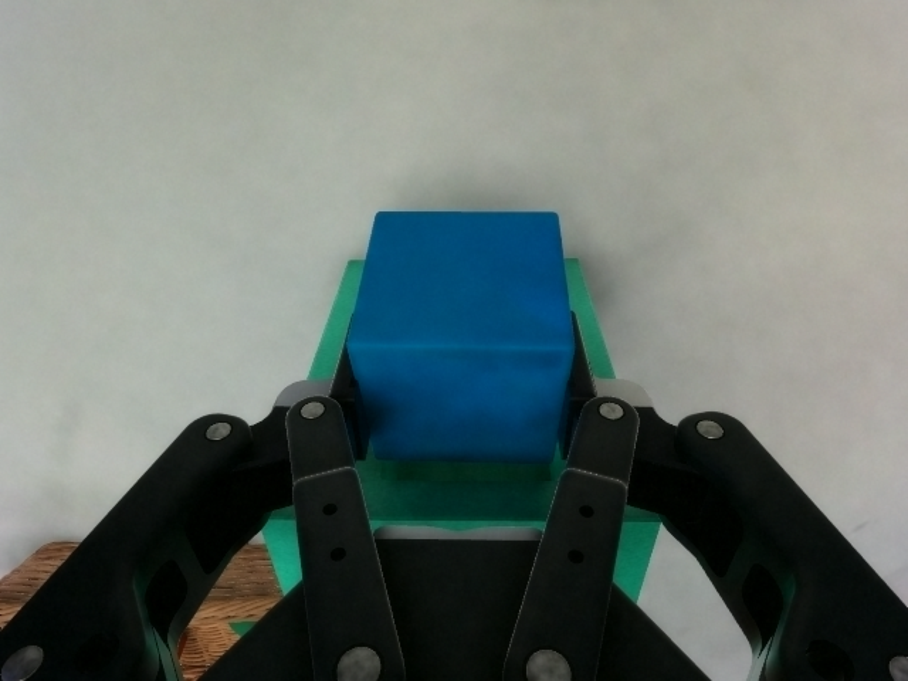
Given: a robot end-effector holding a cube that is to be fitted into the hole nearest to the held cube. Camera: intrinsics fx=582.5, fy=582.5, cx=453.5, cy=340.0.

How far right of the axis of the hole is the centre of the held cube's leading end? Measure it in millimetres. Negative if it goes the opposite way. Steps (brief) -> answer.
Leading end at [465, 392], hole at [473, 415]
Gap along the axis ≈ 9.3 mm
Pushed straight in, it lands at [466, 415]
Its miss has a component of 7.6 px left
Scale that way ≈ 3.18 px/mm
Offset = 7.6 / 3.18 = 2.4 mm
Final answer: -2.4
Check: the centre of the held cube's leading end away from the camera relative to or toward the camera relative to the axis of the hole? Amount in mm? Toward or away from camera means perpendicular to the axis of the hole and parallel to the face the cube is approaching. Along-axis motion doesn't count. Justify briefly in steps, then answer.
Leading end at [465, 392], hole at [473, 415]
Gap along the axis ≈ 9.3 mm
Pushed straight in, it lands at [466, 415]
Its miss has a component of 0.1 px away from the camera
Scale that way ≈ 2.2 px/mm
Offset = 0.1 / 2.2 = 0.0 mm
Final answer: 0.0 mm
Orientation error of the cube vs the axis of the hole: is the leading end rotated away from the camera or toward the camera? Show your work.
Leading end at [465, 392]
30 mm back along its center line: [464, 325]
If it were straight, that would be at [464, 310]
The difference has a component of 12.8 px toward the camera
At about 2.06 px/mm, that's 12.8 / 2.06 = 6.2 mm
Its back end leans asin(6.2 / 30) = 12° that way, so its leading end points away from the camera
Final answer: Away
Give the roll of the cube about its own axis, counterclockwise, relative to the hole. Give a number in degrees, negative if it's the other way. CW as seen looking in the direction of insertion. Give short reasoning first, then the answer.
Across its leading end, its midline runs from [384, 391] to [547, 394]
Matched to the hole, that would run from [384, 393] to [547, 392]
So it's rolled about 2° clockwise
Final answer: -2
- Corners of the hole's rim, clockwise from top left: [398, 363], [548, 363], [569, 480], [379, 480]
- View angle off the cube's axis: 37 deg
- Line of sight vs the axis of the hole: 47 deg
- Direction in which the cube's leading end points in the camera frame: [0.03, 0.67, 0.74]
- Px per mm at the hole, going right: 3.2
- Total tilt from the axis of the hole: 12 deg
